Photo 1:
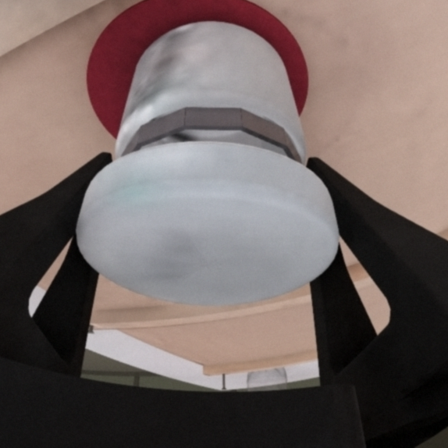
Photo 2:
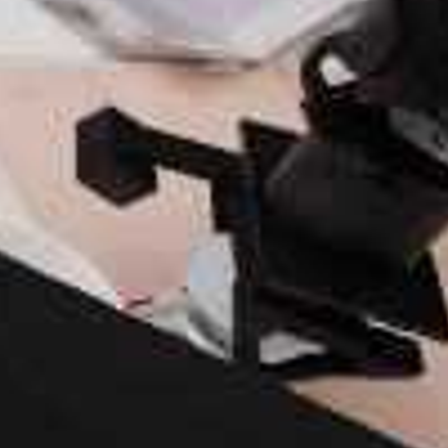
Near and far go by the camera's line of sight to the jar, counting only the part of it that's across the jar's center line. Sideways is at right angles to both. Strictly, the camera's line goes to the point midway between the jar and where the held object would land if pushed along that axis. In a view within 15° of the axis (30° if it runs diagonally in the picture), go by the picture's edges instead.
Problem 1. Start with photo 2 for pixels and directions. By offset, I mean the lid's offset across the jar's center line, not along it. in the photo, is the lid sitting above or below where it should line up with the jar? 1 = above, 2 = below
1

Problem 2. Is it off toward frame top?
Yes

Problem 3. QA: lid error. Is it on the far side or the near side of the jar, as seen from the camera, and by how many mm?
Near side, 5.6 mm
